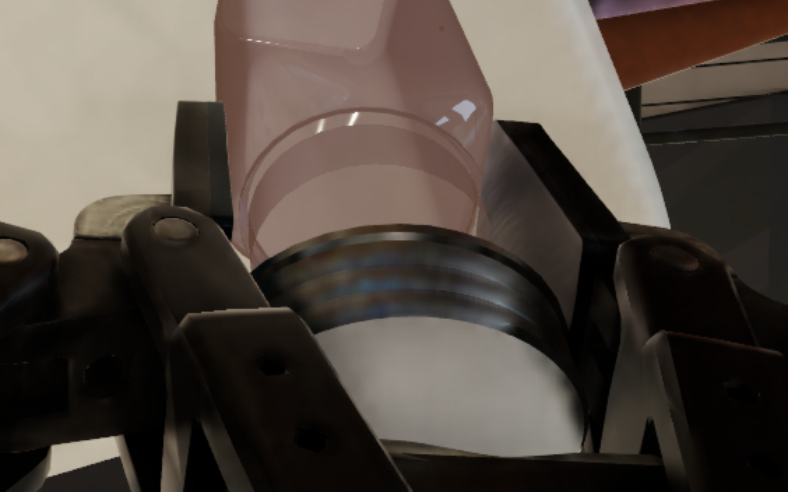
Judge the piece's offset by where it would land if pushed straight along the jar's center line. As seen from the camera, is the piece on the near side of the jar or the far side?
near

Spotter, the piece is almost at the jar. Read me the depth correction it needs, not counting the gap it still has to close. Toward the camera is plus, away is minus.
-10 mm

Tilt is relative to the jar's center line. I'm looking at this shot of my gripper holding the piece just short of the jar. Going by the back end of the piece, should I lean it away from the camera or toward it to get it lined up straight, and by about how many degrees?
Toward the camera, 8°

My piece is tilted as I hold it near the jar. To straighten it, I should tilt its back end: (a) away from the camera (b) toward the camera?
b

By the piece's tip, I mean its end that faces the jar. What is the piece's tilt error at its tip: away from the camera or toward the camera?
The tip is off by 8° toward the camera.
